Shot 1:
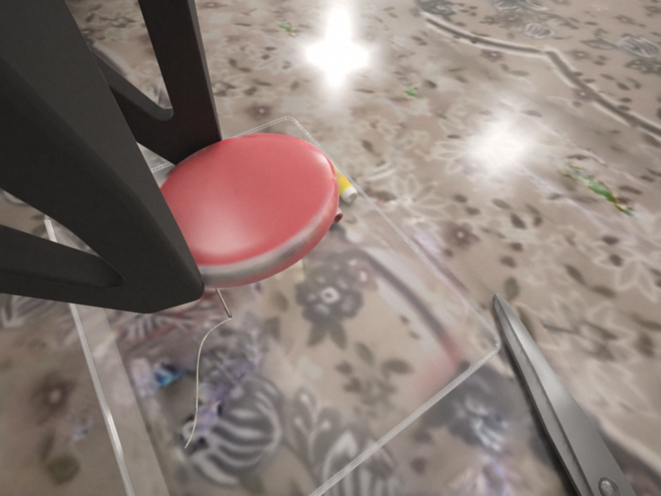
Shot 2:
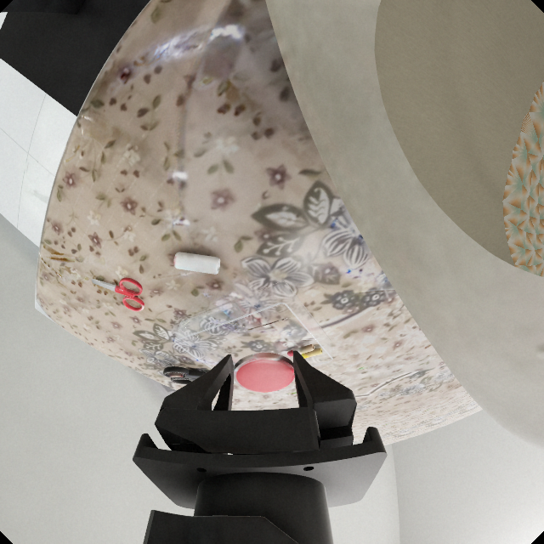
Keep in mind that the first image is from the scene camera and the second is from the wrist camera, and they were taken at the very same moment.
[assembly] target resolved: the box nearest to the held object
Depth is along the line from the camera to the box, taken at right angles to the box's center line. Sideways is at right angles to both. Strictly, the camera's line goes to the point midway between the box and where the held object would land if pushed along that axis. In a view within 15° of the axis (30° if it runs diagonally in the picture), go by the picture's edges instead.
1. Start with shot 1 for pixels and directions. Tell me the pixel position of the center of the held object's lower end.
(244, 207)
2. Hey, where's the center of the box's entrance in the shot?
(251, 271)
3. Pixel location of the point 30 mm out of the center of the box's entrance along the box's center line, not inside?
(226, 198)
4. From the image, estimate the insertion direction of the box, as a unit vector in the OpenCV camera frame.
[-0.02, 0.54, 0.84]
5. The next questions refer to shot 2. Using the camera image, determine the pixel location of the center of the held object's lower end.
(264, 371)
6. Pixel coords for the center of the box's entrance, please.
(253, 353)
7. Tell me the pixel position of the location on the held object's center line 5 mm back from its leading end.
(264, 376)
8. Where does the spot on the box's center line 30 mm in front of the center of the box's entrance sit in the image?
(250, 387)
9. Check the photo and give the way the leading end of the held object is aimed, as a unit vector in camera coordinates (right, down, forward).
[-0.05, -0.53, 0.84]
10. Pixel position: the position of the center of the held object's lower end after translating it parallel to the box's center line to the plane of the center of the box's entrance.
(265, 354)
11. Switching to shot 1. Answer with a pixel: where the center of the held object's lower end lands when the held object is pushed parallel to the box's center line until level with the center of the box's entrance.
(254, 242)
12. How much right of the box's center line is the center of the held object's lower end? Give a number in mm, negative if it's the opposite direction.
+3
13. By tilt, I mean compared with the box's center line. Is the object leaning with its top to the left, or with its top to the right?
Top to the left
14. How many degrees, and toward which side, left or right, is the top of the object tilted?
7 degrees, left
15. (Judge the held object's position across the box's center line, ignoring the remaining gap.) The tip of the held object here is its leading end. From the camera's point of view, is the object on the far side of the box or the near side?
The far side
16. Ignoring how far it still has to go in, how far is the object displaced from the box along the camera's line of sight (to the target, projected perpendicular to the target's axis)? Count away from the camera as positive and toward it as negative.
+9 mm
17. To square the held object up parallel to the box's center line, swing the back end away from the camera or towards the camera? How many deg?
8° towards
